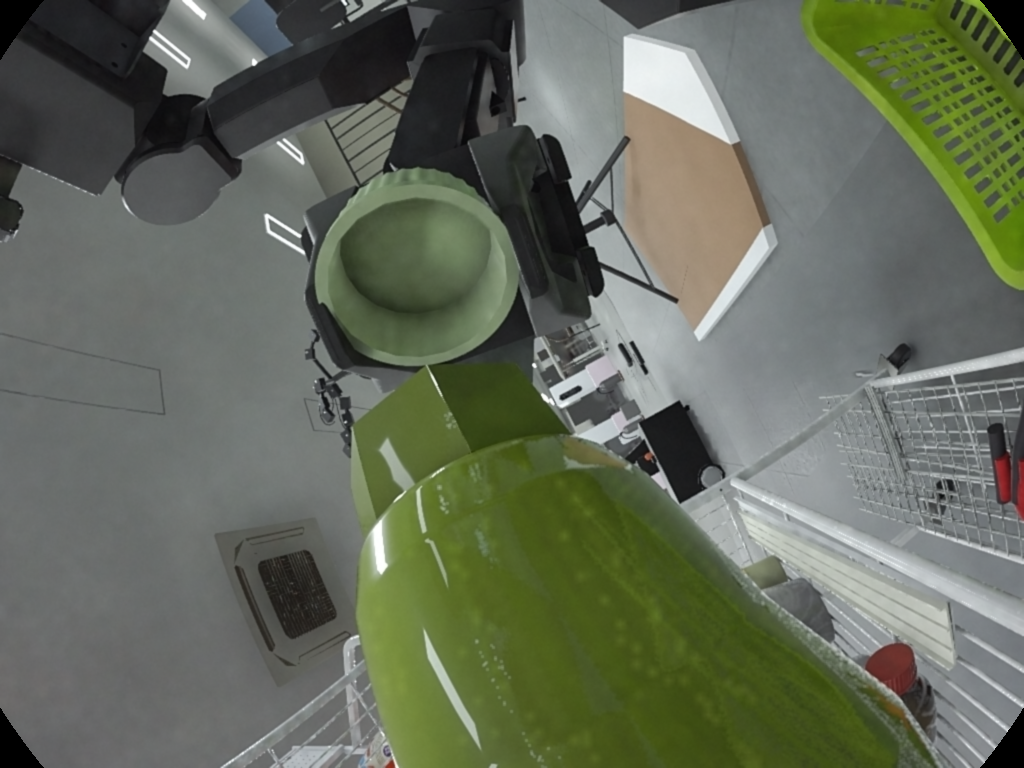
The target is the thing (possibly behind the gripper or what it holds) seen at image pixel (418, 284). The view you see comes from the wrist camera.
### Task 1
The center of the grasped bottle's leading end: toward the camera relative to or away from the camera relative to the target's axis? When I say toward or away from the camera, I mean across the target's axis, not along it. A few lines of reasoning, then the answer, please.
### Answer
Leading end at [451, 448], target at [418, 284]
Gap along the axis ≈ 25.5 mm
Pushed straight in, it lands at [434, 331]
Its miss has a component of 48.8 px away from the camera
Scale that way ≈ 5.28 px/mm
Offset = 48.8 / 5.28 = 9.2 mm
Answer: away
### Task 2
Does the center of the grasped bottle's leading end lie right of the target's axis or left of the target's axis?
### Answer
right
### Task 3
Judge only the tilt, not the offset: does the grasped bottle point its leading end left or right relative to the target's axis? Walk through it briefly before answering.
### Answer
Leading end at [451, 448]
20 mm back along its center line: [524, 588]
If it were straight, that would be at [481, 604]
The difference has a component of 45.2 px right
At about 10.42 px/mm, that's 45.2 / 10.42 = 4.3 mm
Its tail end leans asin(4.3 / 20) = 12° that way, so its leading end points left
Answer: left
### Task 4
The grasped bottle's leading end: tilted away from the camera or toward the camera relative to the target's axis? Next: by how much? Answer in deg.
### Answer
away, 2 deg
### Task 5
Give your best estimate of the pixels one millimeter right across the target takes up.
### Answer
6.4
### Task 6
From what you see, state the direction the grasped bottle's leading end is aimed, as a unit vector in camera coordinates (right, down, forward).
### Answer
[-0.43, -0.58, 0.69]
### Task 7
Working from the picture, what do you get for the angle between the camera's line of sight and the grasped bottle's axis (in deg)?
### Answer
50 deg
